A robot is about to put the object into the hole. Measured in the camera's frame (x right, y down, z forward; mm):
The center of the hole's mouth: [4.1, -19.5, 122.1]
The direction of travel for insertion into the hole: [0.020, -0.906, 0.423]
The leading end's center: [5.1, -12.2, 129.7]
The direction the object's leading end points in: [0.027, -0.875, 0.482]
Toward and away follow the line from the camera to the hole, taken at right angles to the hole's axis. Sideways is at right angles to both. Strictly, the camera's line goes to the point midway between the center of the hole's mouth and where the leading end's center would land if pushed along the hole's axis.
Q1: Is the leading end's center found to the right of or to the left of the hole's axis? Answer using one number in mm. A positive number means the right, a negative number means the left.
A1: 1

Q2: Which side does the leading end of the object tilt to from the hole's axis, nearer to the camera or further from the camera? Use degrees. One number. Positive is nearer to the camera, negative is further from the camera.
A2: -4

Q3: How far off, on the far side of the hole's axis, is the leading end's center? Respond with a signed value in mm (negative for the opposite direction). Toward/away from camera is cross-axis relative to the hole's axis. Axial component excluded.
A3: 10
